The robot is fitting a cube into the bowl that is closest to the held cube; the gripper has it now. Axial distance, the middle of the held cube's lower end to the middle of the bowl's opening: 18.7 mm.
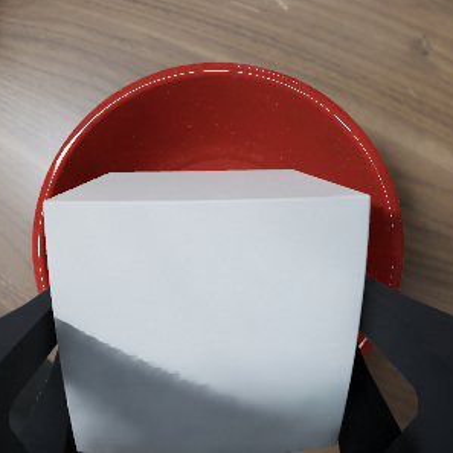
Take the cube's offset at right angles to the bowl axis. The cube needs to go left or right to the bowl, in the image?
Left

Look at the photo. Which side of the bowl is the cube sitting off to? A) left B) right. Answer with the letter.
B

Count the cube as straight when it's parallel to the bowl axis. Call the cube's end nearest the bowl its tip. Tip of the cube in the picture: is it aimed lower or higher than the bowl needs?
higher

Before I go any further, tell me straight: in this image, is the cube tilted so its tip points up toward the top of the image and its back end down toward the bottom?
Yes

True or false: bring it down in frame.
False

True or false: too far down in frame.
True

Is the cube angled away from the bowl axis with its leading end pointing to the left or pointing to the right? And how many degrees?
Left, 12°
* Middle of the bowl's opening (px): (203, 253)
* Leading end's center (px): (202, 260)
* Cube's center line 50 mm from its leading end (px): (207, 321)
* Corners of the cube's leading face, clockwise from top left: (109, 172), (292, 169), (286, 335), (118, 338)
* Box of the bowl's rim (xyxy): [45, 79, 387, 419]
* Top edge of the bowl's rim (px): (202, 76)
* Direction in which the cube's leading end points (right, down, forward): [0.03, -0.06, 1.00]
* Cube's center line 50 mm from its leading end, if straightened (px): (164, 277)
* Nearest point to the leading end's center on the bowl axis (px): (194, 257)
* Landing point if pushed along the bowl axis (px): (210, 256)
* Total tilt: 17°
